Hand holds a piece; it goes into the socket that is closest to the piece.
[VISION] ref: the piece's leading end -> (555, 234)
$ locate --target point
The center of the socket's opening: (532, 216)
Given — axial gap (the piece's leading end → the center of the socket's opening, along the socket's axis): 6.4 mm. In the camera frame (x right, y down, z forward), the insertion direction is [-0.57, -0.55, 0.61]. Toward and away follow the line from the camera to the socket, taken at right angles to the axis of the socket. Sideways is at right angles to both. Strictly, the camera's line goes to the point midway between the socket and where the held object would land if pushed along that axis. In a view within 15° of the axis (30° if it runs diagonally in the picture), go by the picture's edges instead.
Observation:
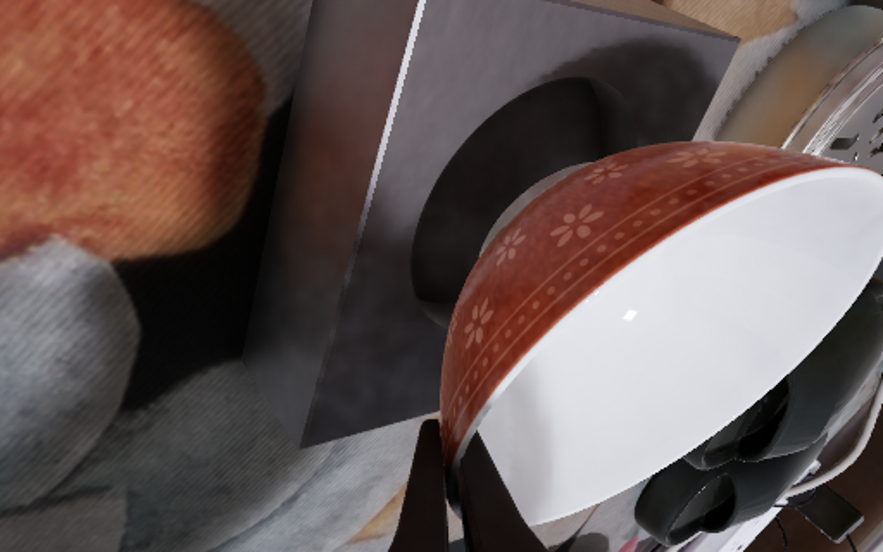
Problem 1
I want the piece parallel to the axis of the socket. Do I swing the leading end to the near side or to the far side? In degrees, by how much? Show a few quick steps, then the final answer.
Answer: Leading end at (555, 234)
30 mm back along its center line: (625, 318)
If it were straight, that would be at (641, 301)
The difference has a component of 0.1 px to the near side
At about 1.87 px/mm, that's 0.1 / 1.87 = 0.1 mm
Its back end leans asin(0.1 / 30) = 0° that way
So: 0°
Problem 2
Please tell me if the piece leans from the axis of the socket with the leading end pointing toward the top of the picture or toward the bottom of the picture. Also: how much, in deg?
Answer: 10° up
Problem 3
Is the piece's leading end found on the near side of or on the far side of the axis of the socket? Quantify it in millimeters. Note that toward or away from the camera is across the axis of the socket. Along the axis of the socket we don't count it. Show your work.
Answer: Leading end at (555, 234), socket at (532, 216)
Gap along the axis ≈ 6.4 mm
Pushed straight in, it lands at (539, 222)
Its miss has a component of 9.3 px to the far side
Scale that way ≈ 2.23 px/mm
Offset = 9.3 / 2.23 = 4.2 mm
So: 4.2 mm to the far side
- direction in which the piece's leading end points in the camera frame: [-0.45, -0.68, 0.58]
